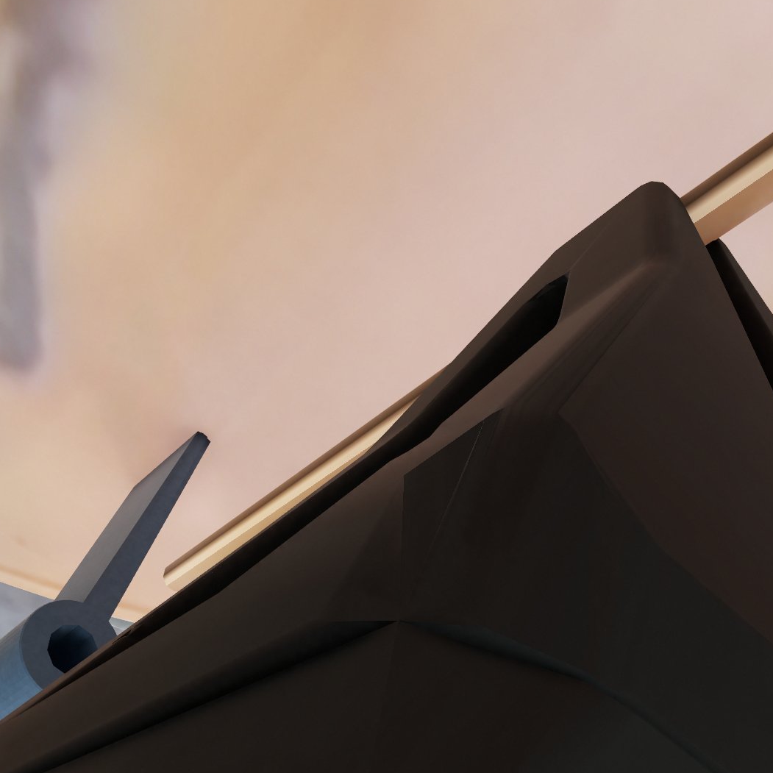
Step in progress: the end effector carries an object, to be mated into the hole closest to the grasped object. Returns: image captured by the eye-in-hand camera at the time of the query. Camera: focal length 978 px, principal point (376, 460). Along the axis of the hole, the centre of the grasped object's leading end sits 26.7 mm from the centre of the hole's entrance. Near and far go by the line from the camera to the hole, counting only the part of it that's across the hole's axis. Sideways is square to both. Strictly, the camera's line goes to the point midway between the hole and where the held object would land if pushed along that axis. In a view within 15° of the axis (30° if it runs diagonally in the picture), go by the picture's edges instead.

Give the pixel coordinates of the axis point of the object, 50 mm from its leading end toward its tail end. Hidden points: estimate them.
(312, 484)
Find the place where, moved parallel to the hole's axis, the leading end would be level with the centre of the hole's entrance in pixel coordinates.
(106, 628)
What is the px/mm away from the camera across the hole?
4.6
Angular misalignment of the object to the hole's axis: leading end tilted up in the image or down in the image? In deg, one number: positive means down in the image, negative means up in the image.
-1
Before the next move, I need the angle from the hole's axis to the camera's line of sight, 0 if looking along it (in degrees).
33°
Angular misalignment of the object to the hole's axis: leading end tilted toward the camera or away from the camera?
Away
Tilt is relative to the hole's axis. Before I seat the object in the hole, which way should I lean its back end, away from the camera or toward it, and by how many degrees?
Away from the camera, by 11 degrees.
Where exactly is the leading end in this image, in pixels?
(175, 578)
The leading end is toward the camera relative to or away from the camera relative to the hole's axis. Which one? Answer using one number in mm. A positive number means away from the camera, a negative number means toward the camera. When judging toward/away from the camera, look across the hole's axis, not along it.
9
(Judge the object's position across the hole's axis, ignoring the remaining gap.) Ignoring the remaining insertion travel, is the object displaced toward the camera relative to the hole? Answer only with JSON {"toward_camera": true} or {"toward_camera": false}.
{"toward_camera": false}
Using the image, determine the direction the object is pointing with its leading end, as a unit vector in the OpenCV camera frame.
[-0.56, 0.37, 0.74]
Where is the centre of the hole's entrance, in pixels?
(73, 649)
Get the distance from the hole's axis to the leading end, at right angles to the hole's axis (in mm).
9 mm
